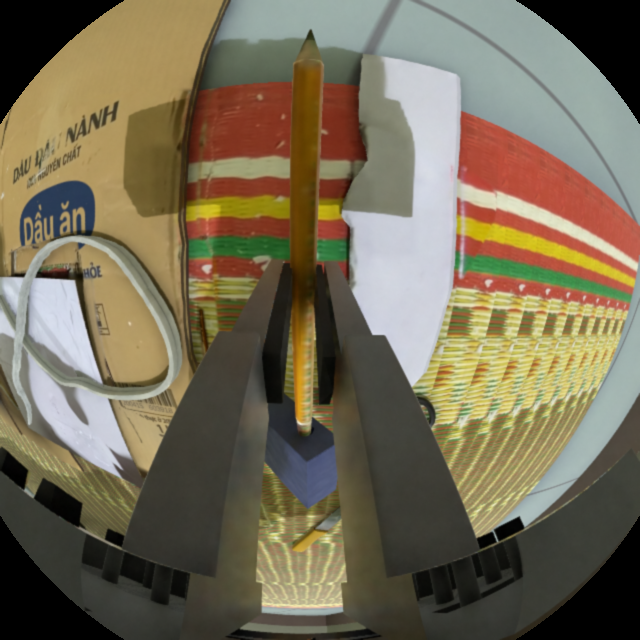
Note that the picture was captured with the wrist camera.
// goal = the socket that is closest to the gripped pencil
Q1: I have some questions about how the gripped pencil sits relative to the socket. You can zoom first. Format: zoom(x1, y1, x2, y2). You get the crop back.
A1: zoom(270, 380, 370, 480)
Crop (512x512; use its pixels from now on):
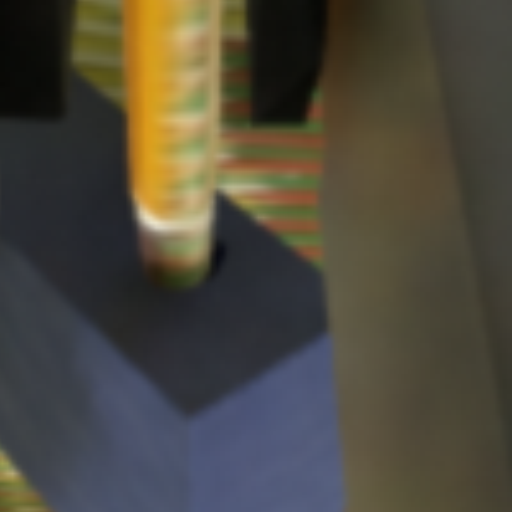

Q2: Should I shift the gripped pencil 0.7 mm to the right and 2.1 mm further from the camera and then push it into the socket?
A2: No. Tilt the gripped pencil's tail end 12° further from the camera, pivoting on its leading end. Then make that move, and guide it straight in.
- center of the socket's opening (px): (183, 255)
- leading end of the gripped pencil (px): (176, 266)
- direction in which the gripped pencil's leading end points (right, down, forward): [-0.04, 0.83, 0.55]

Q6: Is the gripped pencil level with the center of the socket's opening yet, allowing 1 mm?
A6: yes
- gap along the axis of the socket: 0.6 mm
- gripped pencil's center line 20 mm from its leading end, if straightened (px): (174, 116)
